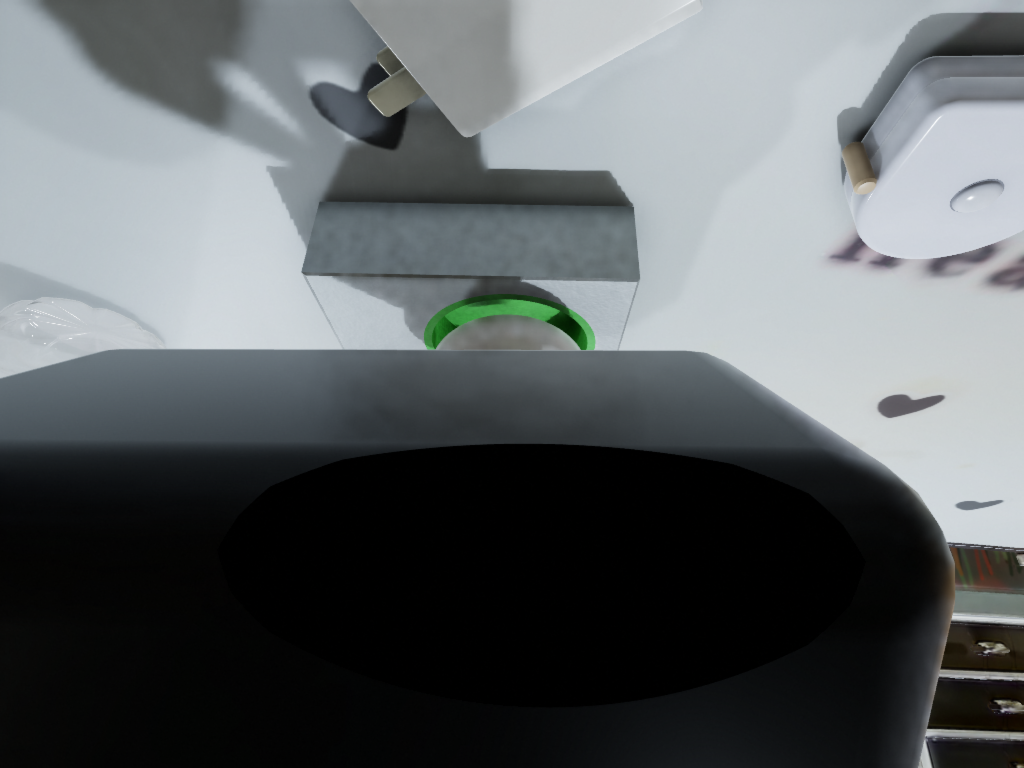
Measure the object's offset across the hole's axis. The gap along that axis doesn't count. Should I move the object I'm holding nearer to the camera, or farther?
I should move it farther.

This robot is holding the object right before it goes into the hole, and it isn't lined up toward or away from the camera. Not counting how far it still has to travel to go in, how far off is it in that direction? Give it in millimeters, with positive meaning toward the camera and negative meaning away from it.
+3 mm

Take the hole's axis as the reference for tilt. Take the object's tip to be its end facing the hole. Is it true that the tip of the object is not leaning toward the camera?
Yes

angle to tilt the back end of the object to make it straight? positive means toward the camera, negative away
-19°
